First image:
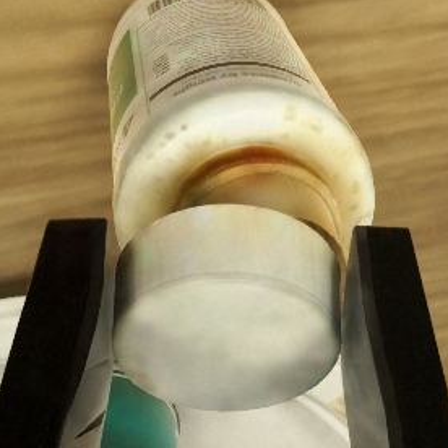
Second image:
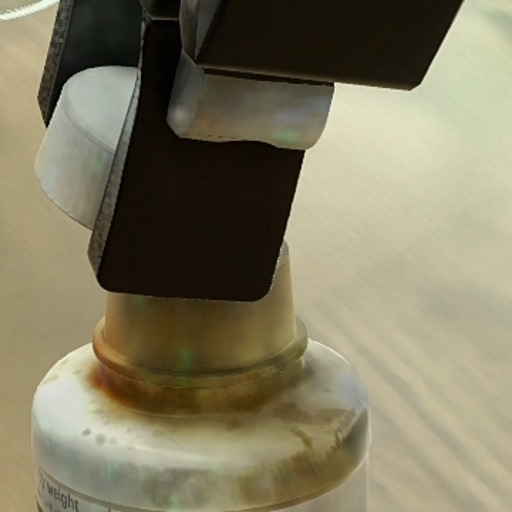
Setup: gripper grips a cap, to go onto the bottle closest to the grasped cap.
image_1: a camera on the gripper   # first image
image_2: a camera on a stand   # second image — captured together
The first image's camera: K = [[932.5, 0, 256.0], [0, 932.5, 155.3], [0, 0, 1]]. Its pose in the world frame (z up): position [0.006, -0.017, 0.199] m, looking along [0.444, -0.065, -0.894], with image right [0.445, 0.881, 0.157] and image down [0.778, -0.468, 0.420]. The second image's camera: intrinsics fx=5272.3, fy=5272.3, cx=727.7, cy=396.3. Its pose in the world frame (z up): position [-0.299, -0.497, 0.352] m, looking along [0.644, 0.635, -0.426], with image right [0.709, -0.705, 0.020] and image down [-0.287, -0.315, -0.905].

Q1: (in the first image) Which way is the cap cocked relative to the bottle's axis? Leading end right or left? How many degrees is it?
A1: Right, 11 degrees

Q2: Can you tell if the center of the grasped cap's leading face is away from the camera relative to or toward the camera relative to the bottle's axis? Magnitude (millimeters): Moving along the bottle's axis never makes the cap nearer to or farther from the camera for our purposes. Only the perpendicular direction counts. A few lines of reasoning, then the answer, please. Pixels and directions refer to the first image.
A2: The first image: leading end at (227, 277), bottle at (270, 284)
The second image: leading end at (143, 202), bottle at (198, 249)
Let g be the gap along the axis, d the offset away from the first image's camera, and s the offset to the right in the first image
s ≈ -5.2 mm
In the first image it looks -2.4 mm out along the axis: 0.56 g + 0.83 d + 0.03 s = -2.4
In the second image it looks 5.7 mm out along the axis: 0.92 g + 0.17 d + 0.36 s = 5.7
Solving: g = 10.0 mm, d = -9.4 mm
So: Toward, 9.4 mm

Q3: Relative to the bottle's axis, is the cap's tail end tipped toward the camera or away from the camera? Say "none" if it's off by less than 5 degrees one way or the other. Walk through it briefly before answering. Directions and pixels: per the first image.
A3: Leading end at (227, 277)
10 mm back along its center line: (227, 343)
If it were straight, that would be at (238, 323)
The difference has a component of 18.2 px away from the camera
At about 7.0 px/mm, that's 18.2 / 7.0 = 2.6 mm
Its tail end leans asin(2.6 / 10) = 15° that way, so its leading end points toward the camera
So: Away
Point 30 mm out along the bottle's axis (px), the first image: (316, 430)
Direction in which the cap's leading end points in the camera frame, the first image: [-0.02, -0.68, 0.74]
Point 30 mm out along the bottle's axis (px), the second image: (192, 21)
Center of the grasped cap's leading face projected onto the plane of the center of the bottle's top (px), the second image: (145, 279)
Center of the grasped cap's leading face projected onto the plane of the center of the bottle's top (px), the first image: (218, 237)

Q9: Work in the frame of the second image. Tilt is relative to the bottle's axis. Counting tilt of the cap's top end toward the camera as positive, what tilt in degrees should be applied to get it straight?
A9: -4°

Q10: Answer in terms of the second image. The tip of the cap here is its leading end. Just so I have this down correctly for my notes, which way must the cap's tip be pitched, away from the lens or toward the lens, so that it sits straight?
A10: Toward
